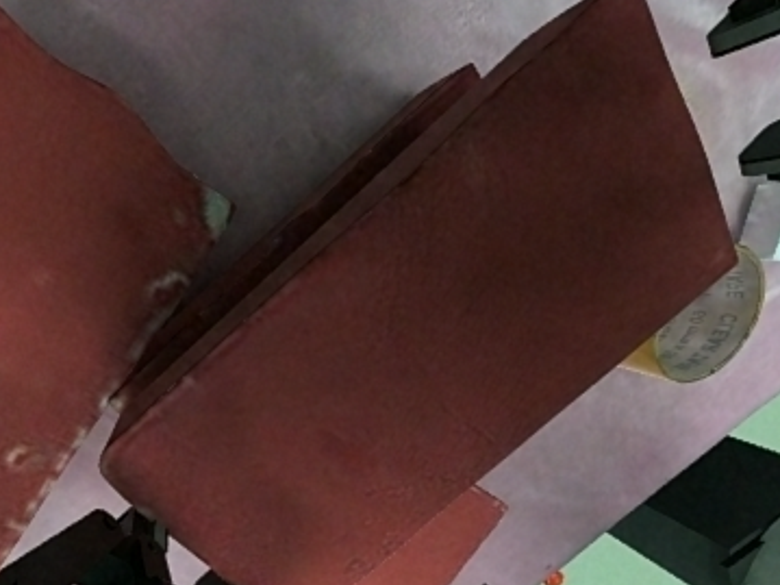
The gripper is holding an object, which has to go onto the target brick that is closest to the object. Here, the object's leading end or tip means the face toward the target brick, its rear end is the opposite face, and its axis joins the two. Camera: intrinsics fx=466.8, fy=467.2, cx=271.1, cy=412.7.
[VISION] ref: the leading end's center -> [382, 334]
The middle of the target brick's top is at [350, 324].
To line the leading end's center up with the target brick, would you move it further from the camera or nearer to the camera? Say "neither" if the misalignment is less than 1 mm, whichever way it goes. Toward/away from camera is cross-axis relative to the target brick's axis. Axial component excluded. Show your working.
Leading end at [382, 334], target brick at [350, 324]
Gap along the axis ≈ 25.3 mm
Pushed straight on, it lands at [360, 325]
Its miss has a component of 9.9 px further from the camera
Scale that way ≈ 1.72 px/mm
Offset = 9.9 / 1.72 = 5.8 mm
Final answer: Nearer
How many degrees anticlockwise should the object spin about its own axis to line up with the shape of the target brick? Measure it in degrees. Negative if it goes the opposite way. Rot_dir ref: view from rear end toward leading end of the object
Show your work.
Across its leading end, its midline runs from [199, 497] to [583, 156]
Matched to the target brick, that would run from [195, 494] to [585, 161]
So it's rolled about 1° anticlockwise
Final answer: -1
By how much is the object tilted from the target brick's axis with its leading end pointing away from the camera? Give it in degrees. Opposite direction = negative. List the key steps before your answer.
If it were straight, the object would be seen about 29° from end-on
It's seen about 25° from end-on
Its rear end leans 29 - 25 = 4° nearer to the camera, so its leading end points further from the camera
Final answer: +4
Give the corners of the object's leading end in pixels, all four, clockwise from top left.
[111, 420], [526, 36], [629, 257], [272, 563]
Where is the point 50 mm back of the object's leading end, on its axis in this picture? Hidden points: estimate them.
[435, 356]
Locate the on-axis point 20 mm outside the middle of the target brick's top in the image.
[367, 330]
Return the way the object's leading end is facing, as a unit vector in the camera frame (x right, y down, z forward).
[-0.18, -0.32, 0.93]
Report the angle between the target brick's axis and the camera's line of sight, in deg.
25°
